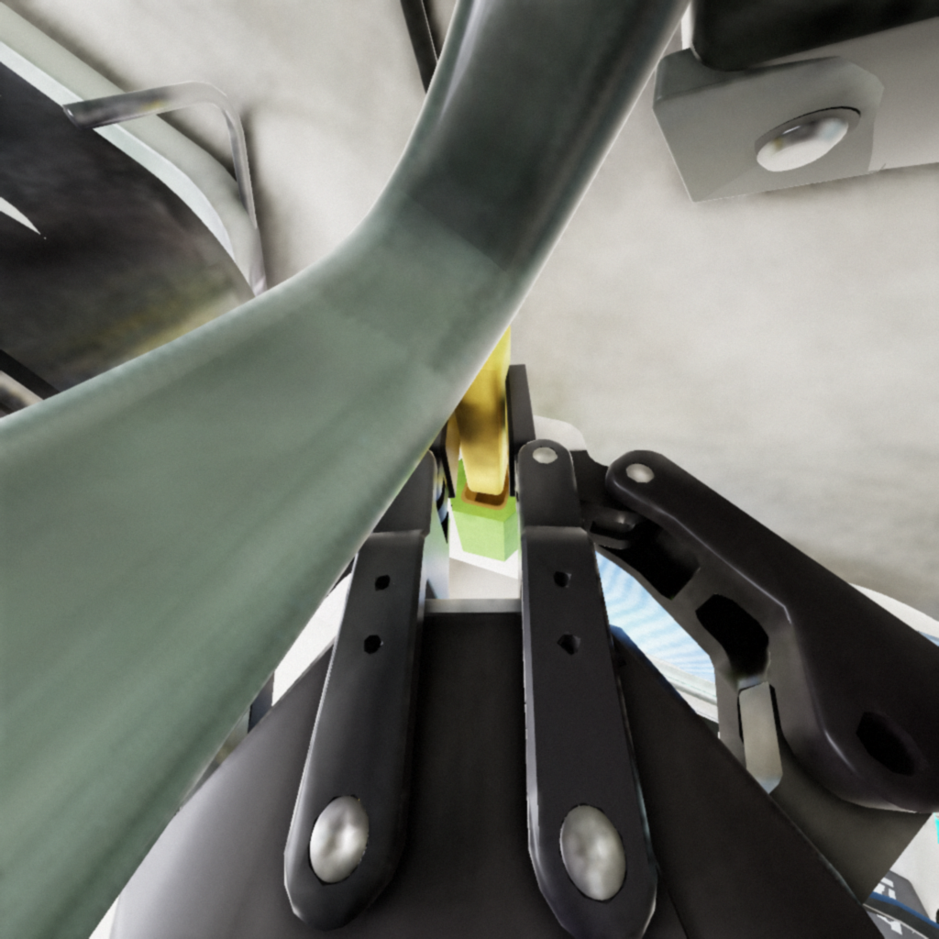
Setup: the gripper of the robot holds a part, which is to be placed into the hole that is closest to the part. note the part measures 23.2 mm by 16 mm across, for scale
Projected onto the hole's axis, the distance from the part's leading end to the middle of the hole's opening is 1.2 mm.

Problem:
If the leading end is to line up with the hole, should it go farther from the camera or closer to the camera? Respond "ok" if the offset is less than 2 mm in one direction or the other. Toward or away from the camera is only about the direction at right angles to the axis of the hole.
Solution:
closer
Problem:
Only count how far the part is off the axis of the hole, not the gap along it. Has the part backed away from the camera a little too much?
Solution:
Yes
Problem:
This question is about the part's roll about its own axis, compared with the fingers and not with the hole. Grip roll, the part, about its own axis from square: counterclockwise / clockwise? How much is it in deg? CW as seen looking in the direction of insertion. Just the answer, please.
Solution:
clockwise, 11°
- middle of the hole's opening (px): (489, 480)
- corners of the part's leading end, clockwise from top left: (477, 452), (508, 455), (501, 497), (468, 492)
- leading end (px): (488, 473)
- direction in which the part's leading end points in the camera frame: [0.09, 0.51, 0.86]
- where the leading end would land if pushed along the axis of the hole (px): (489, 475)
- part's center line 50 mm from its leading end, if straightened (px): (481, 386)
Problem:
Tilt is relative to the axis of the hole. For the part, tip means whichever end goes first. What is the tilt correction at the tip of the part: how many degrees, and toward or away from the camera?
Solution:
7° toward the camera
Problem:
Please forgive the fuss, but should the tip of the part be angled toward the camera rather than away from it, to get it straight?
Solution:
Yes
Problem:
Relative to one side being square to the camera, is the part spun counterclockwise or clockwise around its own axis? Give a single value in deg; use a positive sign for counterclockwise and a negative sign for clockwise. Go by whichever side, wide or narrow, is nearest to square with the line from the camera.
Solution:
-14
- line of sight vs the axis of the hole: 36°
